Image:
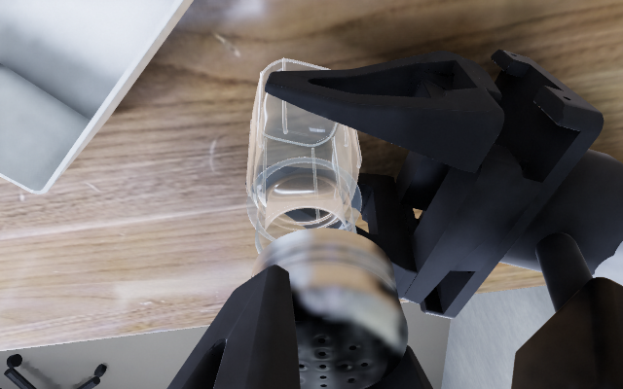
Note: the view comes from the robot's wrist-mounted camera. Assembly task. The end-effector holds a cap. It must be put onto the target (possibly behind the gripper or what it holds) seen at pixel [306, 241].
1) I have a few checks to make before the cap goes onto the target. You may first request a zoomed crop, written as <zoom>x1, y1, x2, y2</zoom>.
<zoom>180, 69, 500, 389</zoom>
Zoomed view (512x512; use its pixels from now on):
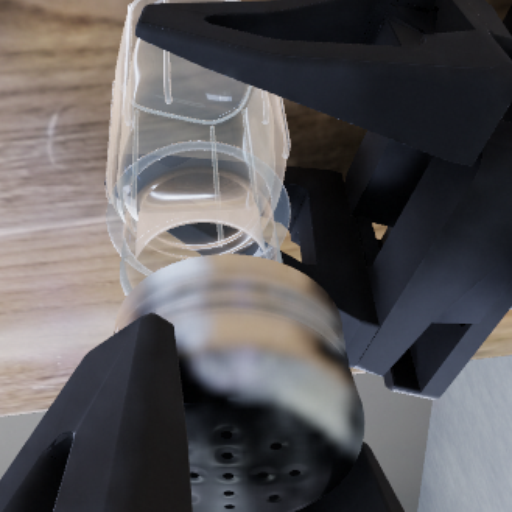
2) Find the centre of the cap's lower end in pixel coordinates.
(228, 338)
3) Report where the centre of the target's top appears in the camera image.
(201, 275)
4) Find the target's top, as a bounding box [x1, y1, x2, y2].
[120, 211, 282, 329]
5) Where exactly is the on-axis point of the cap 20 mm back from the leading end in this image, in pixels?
(228, 465)
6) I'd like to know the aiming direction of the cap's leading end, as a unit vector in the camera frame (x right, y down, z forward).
[0.02, -0.60, 0.80]
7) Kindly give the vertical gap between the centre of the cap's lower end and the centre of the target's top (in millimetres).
22.3 mm
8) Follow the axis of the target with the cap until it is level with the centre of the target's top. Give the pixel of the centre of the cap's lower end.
(219, 239)
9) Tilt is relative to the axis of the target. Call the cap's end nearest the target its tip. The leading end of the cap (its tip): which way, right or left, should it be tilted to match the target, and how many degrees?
Left, 4°
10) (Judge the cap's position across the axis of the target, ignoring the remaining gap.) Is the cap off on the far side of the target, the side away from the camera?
No
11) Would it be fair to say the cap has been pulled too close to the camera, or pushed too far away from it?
pulled
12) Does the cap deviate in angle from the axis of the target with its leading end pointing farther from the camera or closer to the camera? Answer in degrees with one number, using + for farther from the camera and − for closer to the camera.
1
